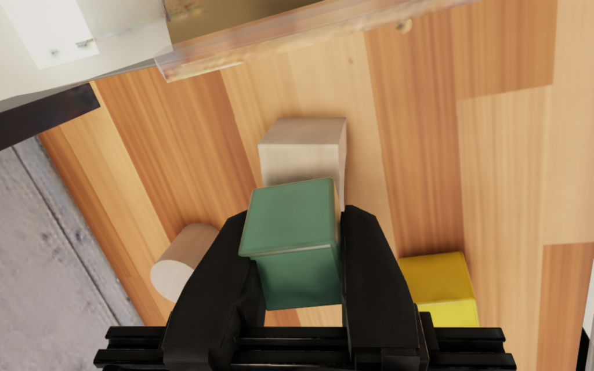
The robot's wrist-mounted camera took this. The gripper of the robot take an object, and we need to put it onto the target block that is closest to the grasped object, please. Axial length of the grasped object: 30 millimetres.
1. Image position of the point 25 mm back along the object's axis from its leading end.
[297, 268]
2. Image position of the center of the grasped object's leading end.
[301, 211]
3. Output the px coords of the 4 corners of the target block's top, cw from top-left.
[256, 143], [338, 144], [342, 282], [275, 276]
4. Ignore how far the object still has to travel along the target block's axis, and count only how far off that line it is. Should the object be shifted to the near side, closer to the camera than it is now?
No
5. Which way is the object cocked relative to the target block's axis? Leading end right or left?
Left
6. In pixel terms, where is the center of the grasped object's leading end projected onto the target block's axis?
[298, 230]
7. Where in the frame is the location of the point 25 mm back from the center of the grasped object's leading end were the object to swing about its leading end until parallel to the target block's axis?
[284, 256]
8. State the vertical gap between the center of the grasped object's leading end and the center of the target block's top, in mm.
8.4 mm
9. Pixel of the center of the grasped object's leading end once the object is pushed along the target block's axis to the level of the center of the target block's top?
[305, 199]
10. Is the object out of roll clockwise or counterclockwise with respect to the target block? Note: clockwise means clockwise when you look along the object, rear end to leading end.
Counterclockwise
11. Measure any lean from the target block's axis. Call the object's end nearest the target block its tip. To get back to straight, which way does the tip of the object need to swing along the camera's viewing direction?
Away from the camera
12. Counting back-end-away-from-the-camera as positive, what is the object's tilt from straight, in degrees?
7 degrees
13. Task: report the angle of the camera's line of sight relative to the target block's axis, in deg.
35 degrees
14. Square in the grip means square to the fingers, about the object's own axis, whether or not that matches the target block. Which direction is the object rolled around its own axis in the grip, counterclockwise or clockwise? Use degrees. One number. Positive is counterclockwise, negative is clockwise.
9
